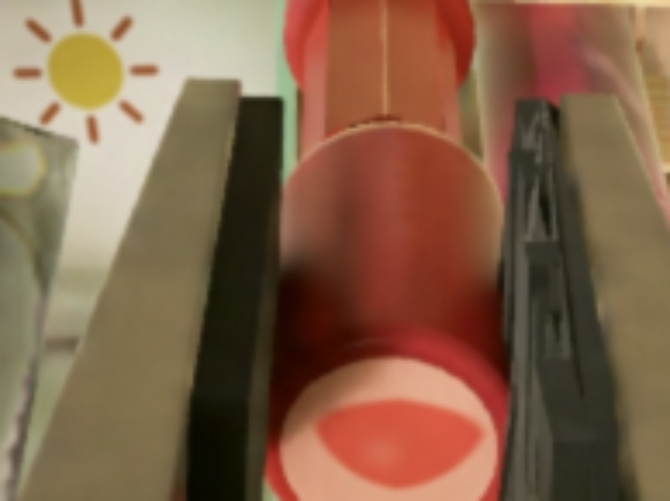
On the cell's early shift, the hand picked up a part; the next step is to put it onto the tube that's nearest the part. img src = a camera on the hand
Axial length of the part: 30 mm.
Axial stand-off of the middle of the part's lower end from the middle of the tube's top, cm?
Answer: 0.95 cm
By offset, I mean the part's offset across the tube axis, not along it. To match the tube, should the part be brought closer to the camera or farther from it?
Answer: Farther
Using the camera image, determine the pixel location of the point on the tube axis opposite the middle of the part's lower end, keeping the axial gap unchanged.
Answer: [383, 248]
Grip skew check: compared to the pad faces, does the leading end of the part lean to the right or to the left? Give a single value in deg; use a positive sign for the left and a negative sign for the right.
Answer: 0.1
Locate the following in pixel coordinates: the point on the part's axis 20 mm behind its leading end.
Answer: [389, 365]
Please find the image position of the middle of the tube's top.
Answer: [382, 187]
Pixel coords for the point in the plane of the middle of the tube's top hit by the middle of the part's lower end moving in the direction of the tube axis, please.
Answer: [388, 162]
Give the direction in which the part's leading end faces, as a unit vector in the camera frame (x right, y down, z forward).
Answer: [0.06, -0.44, 0.90]
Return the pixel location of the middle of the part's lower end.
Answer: [389, 222]
